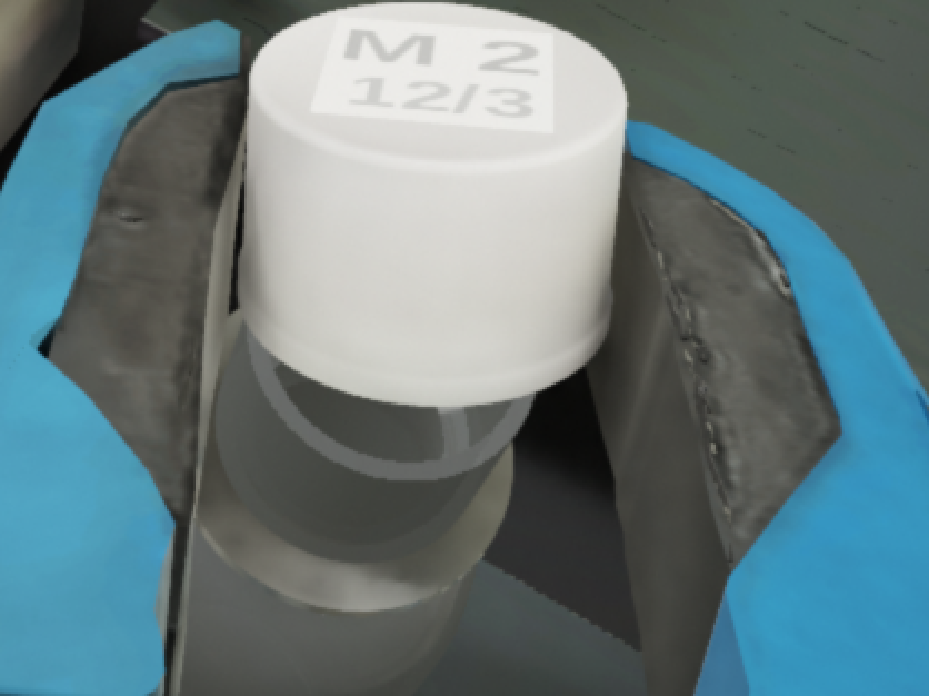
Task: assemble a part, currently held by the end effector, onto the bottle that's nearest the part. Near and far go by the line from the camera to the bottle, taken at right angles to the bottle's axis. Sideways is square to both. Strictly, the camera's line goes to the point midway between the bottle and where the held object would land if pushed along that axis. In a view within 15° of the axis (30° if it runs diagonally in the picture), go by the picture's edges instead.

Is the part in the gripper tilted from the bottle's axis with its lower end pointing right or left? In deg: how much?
19° right

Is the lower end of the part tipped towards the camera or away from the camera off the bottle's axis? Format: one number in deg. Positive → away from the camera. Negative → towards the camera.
-21

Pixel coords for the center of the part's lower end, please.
(423, 290)

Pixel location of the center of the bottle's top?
(395, 337)

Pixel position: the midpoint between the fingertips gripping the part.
(429, 154)

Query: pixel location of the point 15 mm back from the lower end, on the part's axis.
(431, 172)

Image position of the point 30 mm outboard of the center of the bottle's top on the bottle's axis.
(463, 197)

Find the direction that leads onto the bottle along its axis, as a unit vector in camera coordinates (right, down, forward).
[-0.22, 0.64, 0.74]

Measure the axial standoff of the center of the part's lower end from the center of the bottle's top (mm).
11.2

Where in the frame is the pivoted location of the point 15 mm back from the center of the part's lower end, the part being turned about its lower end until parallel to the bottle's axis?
(459, 219)

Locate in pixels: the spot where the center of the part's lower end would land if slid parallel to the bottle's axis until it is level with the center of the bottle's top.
(399, 338)
